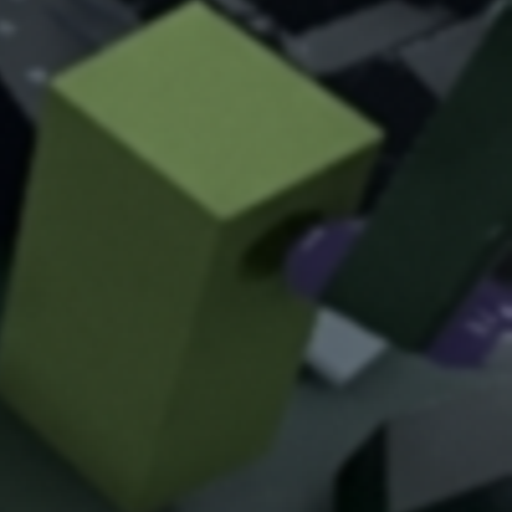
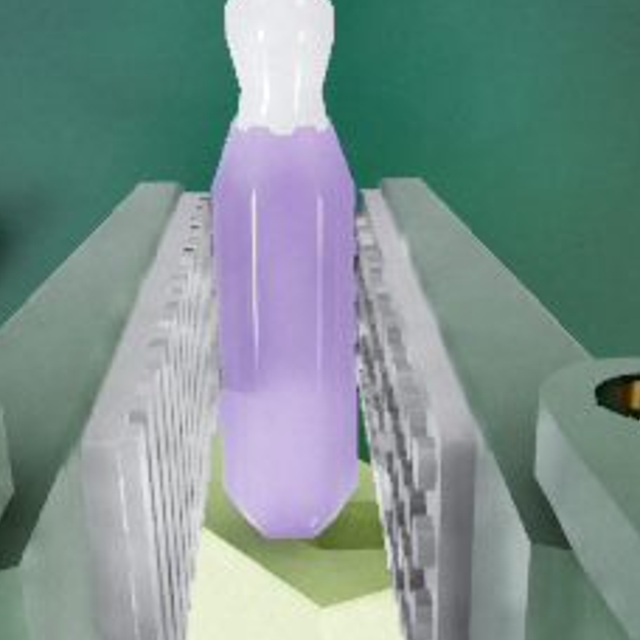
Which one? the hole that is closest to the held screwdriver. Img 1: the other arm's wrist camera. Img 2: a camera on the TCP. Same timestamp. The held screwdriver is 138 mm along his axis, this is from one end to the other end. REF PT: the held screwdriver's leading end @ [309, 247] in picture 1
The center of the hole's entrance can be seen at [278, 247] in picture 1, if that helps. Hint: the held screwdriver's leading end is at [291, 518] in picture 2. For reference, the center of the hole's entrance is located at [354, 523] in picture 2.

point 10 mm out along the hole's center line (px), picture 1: [312, 273]
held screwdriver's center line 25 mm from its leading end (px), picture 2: [286, 326]
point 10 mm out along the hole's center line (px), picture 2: [353, 446]
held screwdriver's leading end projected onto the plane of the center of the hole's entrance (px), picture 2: [291, 524]
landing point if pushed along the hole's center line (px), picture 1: [306, 245]
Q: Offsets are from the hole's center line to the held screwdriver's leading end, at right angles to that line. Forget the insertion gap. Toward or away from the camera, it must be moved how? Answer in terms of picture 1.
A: Toward the camera
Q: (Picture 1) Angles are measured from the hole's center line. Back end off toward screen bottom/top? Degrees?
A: Toward screen top, 8°
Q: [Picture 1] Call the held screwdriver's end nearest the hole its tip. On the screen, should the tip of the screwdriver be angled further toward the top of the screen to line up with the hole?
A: Yes
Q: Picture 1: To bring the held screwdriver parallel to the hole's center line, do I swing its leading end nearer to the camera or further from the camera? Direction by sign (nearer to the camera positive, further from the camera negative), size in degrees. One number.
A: 4
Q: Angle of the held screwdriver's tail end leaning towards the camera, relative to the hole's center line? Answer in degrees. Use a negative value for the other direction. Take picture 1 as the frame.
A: 4
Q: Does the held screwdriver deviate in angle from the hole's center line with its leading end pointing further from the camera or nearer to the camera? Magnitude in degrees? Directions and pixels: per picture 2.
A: 9° further
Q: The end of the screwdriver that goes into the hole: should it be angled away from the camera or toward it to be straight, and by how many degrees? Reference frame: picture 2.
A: Toward the camera, 9°
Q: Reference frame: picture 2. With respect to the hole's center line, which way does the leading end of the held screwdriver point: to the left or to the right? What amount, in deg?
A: 1° left
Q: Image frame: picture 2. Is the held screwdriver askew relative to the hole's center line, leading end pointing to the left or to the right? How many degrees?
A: 1° left
